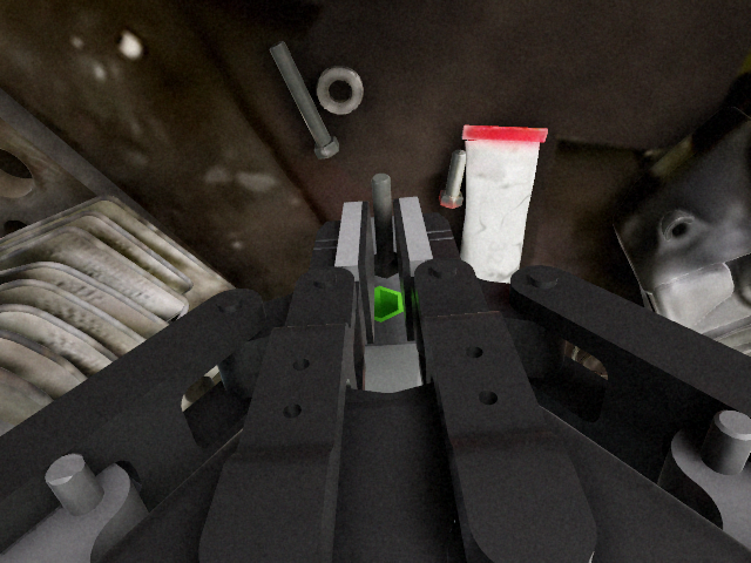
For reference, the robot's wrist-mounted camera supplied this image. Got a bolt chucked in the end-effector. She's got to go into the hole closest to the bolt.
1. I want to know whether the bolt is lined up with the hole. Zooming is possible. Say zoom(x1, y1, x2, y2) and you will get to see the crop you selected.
zoom(310, 140, 520, 350)
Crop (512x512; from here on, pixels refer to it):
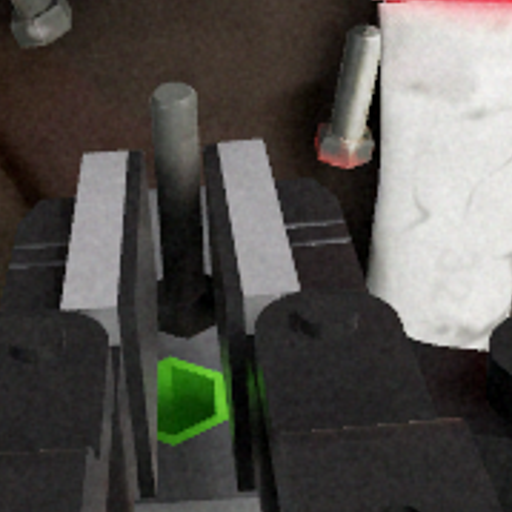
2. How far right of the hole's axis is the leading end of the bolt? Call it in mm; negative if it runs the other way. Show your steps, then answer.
Leading end at (186, 318), hole at (172, 399)
Gap along the axis ≈ 17.8 mm
Pushed straight in, it lands at (192, 419)
Its miss has a component of 18.3 px right
Scale that way ≈ 7.58 px/mm
Offset = 18.3 / 7.58 = 2.4 mm
Final answer: +2.4
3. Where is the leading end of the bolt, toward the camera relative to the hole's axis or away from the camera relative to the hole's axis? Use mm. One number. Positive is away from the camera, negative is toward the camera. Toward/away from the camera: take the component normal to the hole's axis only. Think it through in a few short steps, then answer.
Leading end at (186, 318), hole at (172, 399)
Gap along the axis ≈ 17.8 mm
Pushed straight in, it lands at (192, 419)
Its miss has a component of 21.3 px toward the camera
Scale that way ≈ 5.5 px/mm
Offset = 21.3 / 5.5 = 3.9 mm
Final answer: -3.9
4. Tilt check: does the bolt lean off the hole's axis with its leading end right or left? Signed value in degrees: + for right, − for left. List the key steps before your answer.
Leading end at (186, 318)
20 mm back along its center line: (175, 173)
If it were straight, that would be at (179, 184)
The difference has a component of 3.2 px left
At about 9.07 px/mm, that's 3.2 / 9.07 = 0.4 mm
Its back end leans asin(0.4 / 20) = 1° that way, so its leading end points right
Final answer: +1
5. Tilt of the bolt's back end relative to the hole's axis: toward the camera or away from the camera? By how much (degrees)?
6° away
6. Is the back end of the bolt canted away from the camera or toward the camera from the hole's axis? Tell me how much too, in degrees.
6° away
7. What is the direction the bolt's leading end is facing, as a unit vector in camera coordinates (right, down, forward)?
[0.07, 0.79, 0.61]
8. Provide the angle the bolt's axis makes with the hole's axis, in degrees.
6
